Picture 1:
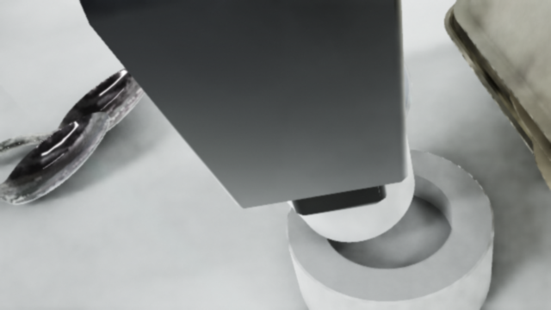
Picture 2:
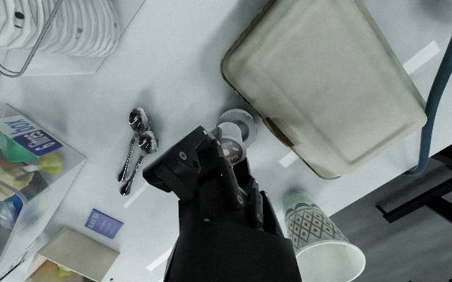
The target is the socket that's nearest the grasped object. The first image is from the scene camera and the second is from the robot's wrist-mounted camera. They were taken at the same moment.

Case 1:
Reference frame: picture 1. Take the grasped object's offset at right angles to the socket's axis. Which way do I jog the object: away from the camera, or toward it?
toward
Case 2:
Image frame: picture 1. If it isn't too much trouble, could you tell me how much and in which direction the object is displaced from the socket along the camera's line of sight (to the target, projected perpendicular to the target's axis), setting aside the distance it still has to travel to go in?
7 mm away from the camera
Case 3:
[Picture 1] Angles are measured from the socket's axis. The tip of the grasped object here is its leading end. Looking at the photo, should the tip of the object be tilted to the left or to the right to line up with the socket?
To the left.
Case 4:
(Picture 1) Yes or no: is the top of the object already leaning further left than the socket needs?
yes
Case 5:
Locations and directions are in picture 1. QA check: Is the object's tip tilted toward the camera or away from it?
The tip is tilted 10.7° away from the camera.
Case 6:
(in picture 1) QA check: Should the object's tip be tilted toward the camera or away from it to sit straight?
The tip should be tilted 10.7° toward the camera.
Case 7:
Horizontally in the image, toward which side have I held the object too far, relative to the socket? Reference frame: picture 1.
The left.
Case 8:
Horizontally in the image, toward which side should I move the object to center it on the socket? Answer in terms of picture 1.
The right.
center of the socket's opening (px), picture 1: [386, 216]
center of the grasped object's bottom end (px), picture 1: [355, 189]
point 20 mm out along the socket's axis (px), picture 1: [381, 169]
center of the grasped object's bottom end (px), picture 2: [228, 132]
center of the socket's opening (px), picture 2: [235, 132]
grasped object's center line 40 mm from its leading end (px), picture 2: [226, 149]
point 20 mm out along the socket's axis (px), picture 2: [235, 136]
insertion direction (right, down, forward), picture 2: [0.06, -0.36, 0.93]
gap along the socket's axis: 6 mm
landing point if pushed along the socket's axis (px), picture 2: [228, 131]
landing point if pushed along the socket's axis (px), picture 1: [357, 201]
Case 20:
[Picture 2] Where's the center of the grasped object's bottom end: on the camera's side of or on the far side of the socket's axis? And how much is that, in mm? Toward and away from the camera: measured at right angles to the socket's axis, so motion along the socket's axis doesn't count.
0 mm
